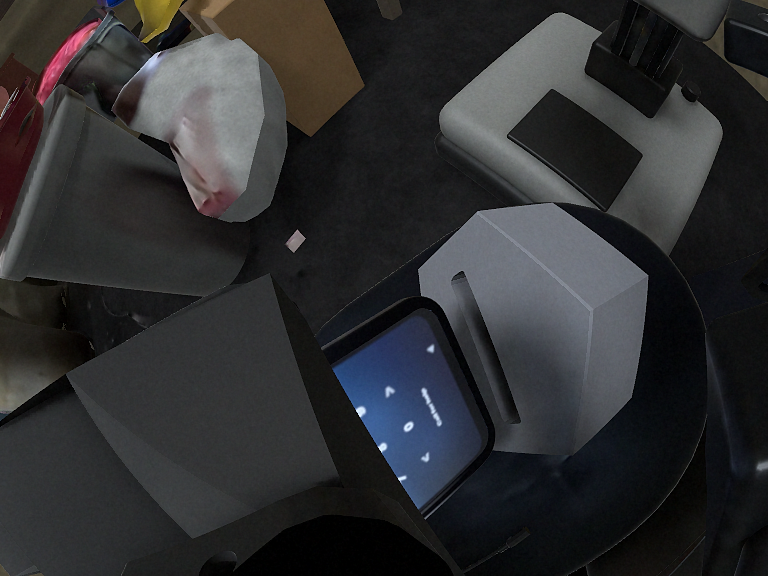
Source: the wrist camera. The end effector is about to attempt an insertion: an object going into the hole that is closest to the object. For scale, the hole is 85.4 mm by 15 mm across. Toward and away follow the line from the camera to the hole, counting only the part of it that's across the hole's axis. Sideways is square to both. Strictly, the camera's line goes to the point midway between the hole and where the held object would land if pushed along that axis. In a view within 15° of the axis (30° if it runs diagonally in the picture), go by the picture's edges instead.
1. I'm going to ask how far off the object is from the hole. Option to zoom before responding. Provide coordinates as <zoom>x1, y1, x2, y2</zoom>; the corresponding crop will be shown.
<zoom>300, 110, 670, 480</zoom>
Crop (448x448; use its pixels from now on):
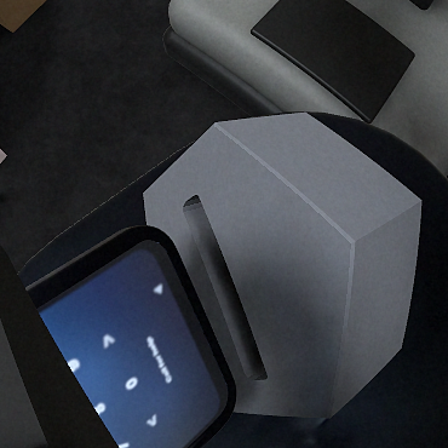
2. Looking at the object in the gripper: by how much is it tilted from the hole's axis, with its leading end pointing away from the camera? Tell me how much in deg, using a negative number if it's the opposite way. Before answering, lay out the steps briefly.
If it were straight, the object would be seen about 58° from end-on
It's seen about 57° from end-on
Its rear end leans 58 - 57 = 1° nearer to the camera, so its leading end points further from the camera
=> 1
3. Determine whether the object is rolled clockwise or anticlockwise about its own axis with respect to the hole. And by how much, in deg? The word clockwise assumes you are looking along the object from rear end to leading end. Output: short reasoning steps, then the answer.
Across its leading end, its midline runs from (161, 232) to (231, 387)
Matched to the hole, that would run from (148, 237) to (247, 389)
So it's rolled about 15° clockwise
=> Clockwise, 15°
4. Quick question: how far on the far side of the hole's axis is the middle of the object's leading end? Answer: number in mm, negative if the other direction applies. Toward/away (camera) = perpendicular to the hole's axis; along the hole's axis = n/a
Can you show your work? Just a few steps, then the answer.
Leading end at (200, 317), hole at (224, 290)
Gap along the axis ≈ 29.8 mm
Pushed straight in, it lands at (259, 289)
Its miss has a component of 31.7 px nearer to the camera
Scale that way ≈ 1.53 px/mm
Offset = 31.7 / 1.53 = 20.7 mm
=> -20.7
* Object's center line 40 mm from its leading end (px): (114, 389)
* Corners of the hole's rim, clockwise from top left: (180, 205), (197, 192), (268, 379), (247, 380)
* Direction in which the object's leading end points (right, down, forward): [0.76, -0.43, 0.49]
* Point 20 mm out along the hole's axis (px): (188, 305)
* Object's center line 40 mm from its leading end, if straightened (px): (97, 360)
